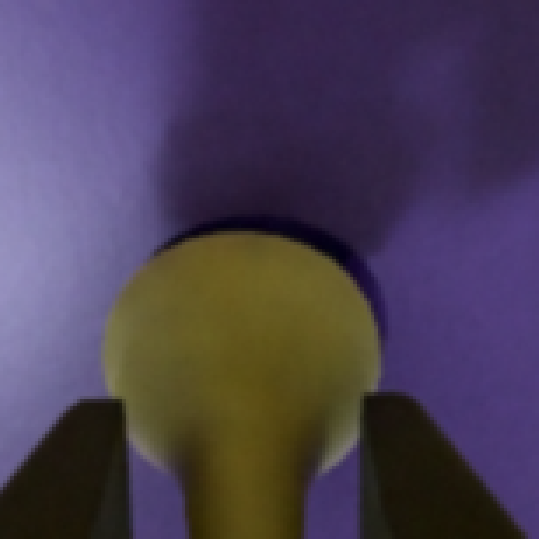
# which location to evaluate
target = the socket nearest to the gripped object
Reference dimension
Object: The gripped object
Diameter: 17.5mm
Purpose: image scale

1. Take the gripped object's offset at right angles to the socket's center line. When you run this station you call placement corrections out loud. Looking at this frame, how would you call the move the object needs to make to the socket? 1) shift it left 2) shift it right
2
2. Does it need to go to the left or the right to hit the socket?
right
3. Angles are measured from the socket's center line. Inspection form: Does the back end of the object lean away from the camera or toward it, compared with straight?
The back end leans 3° away from the camera.
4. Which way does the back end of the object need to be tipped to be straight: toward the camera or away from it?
The back end needs to be tipped toward the camera.
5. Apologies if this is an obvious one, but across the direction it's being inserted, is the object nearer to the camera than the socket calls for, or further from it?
nearer
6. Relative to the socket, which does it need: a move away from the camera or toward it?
away
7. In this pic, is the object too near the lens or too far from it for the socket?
Too near
